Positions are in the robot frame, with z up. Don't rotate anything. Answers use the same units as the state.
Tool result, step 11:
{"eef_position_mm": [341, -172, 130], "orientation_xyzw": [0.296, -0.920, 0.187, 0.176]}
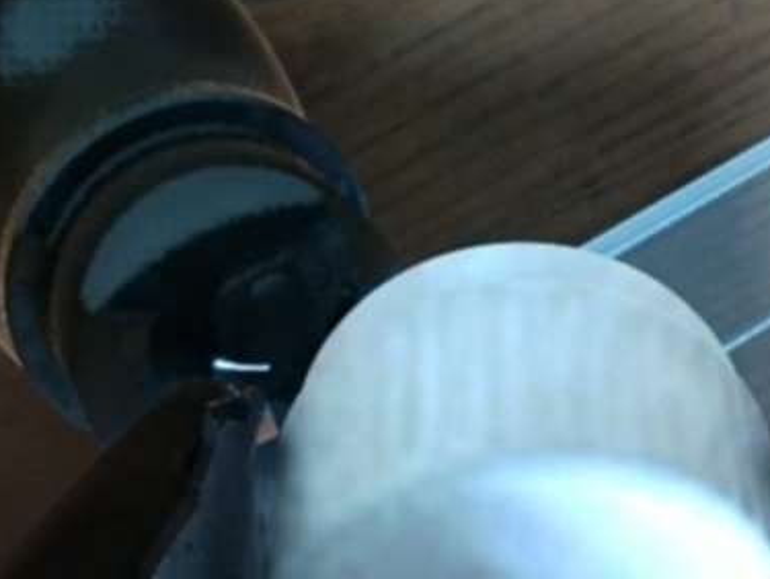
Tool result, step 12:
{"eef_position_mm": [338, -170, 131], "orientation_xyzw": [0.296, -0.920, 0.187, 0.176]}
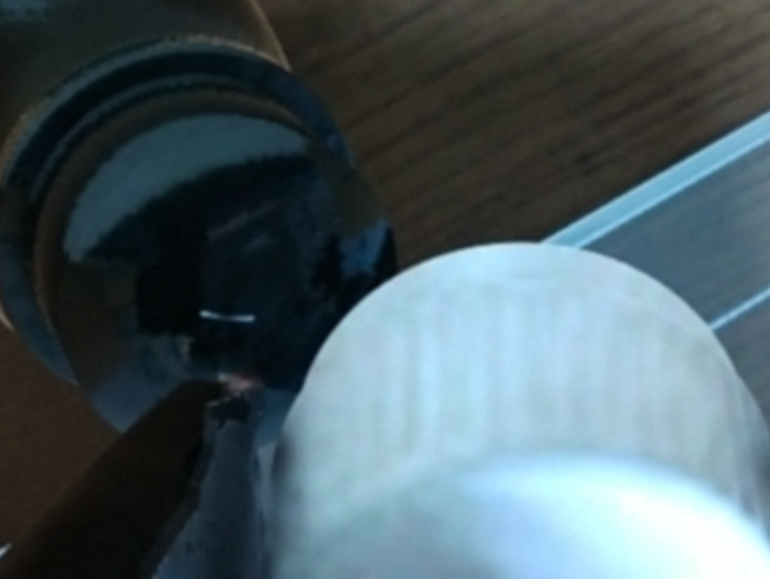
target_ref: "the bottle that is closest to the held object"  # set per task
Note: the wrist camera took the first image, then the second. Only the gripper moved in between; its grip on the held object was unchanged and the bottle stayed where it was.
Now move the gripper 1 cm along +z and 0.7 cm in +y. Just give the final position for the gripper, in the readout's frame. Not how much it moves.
[338, -163, 141]
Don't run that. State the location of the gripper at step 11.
[341, -172, 130]
